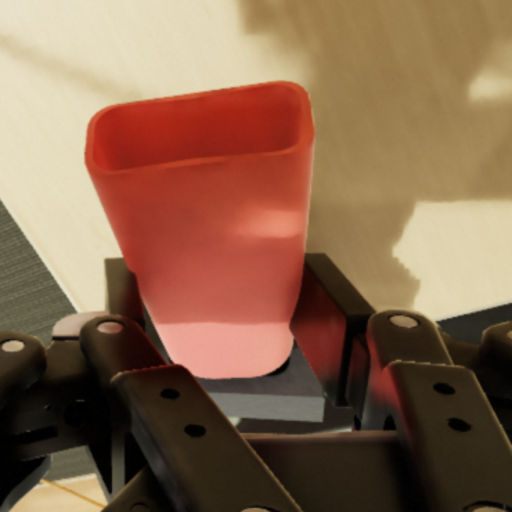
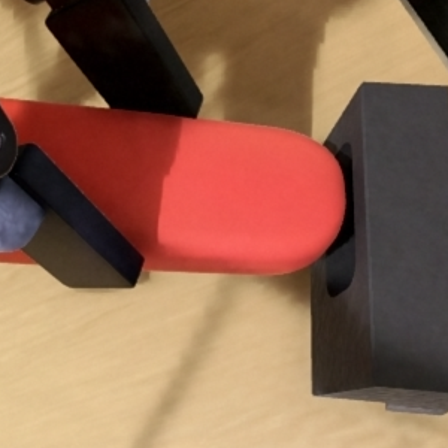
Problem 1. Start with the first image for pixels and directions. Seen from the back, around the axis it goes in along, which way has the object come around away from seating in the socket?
Counterclockwise
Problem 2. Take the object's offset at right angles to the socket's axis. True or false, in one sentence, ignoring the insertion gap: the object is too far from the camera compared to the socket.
False, it is not too far from the camera.
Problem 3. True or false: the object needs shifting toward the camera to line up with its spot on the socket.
False
